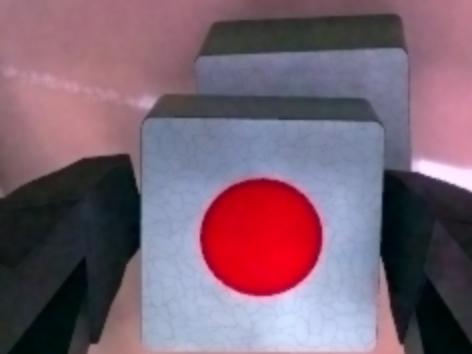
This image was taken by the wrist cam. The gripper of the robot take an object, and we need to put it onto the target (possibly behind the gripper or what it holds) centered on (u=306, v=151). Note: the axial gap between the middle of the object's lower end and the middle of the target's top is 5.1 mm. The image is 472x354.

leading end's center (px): [262, 200]
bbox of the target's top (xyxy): [190, 46, 414, 249]
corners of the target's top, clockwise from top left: [190, 55], [409, 46], [414, 242], [210, 249]
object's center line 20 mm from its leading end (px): [261, 235]
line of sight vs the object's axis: 16°
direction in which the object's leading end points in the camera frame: [-0.05, -0.15, 0.99]
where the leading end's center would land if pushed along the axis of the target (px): [265, 187]

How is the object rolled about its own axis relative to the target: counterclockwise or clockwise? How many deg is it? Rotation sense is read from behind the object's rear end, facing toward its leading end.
clockwise, 5°

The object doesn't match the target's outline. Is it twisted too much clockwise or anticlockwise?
clockwise

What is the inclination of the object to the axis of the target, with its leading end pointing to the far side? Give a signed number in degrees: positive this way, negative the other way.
12

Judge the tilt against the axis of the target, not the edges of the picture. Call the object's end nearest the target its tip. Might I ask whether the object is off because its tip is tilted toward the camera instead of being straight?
No

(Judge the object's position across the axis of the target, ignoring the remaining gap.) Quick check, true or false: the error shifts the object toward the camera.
False

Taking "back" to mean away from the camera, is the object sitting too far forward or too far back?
too far back

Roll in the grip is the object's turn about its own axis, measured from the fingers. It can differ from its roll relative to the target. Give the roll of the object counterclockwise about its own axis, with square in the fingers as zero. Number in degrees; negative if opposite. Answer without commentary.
0

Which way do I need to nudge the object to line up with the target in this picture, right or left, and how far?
Right, 6.2 mm

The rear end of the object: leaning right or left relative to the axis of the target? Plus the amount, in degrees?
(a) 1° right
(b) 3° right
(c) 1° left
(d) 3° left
b
